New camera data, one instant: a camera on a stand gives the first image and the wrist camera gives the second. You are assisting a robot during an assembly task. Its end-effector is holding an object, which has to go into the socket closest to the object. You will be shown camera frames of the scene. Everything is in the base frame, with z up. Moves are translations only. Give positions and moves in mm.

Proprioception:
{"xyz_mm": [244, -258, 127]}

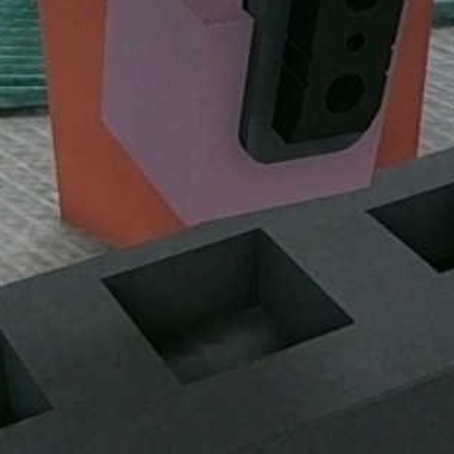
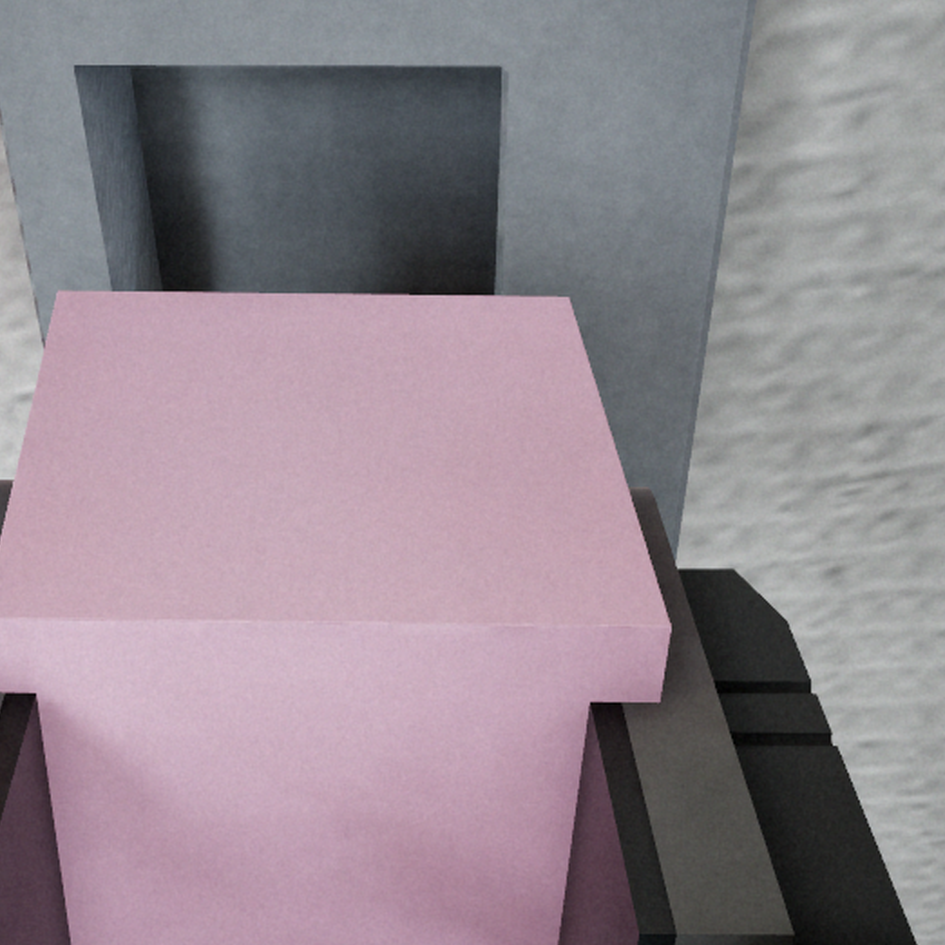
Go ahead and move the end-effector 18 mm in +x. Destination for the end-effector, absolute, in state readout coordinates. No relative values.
[262, -258, 127]
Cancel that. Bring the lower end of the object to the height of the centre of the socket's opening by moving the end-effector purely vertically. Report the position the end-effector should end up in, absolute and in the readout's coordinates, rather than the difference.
[244, -258, 92]
